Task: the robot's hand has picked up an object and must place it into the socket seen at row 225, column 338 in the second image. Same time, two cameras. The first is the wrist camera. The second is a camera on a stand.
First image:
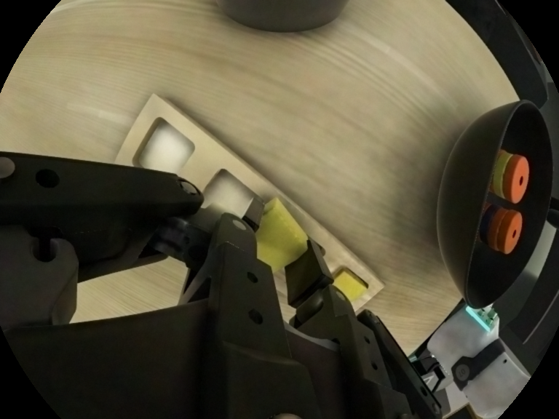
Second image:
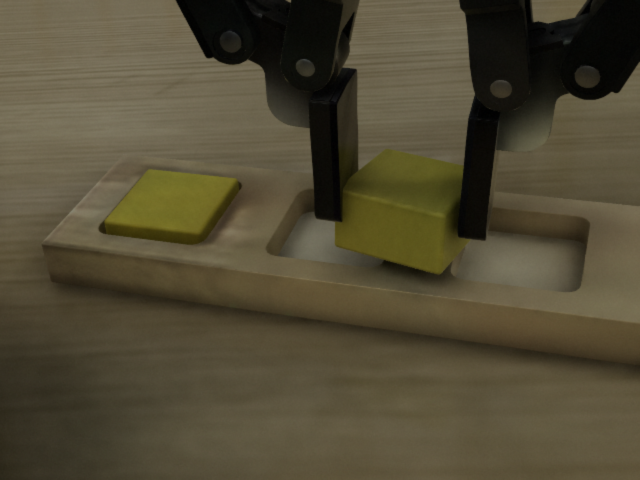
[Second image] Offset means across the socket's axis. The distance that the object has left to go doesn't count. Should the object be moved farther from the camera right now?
Yes
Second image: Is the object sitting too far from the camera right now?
No
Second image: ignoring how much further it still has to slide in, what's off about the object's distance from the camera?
it's too close
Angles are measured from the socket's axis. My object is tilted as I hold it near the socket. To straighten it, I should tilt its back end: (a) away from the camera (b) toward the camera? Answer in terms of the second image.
b
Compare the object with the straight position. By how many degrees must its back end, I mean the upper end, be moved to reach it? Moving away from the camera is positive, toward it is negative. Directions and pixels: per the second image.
-5°
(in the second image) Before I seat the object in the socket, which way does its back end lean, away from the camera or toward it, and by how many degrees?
Away from the camera, by 5 degrees.
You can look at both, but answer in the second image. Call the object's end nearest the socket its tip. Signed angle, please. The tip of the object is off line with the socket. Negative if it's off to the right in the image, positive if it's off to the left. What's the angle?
4°
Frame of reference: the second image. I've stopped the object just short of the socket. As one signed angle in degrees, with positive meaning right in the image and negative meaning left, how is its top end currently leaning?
4°
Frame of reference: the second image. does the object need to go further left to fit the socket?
yes
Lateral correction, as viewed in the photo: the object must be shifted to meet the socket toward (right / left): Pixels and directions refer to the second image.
Left
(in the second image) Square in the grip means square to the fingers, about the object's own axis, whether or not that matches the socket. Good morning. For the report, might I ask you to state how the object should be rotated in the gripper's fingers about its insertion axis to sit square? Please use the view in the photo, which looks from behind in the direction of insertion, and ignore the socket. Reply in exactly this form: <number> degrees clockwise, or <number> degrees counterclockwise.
14 degrees counterclockwise
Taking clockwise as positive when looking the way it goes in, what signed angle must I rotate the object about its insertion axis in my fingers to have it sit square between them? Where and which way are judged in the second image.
-14°
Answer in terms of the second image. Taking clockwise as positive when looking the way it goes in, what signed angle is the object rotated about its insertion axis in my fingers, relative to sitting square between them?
14°
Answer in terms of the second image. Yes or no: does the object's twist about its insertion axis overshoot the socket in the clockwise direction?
Yes
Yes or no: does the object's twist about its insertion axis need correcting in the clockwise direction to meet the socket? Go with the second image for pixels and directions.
No
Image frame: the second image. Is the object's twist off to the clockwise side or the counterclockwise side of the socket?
clockwise
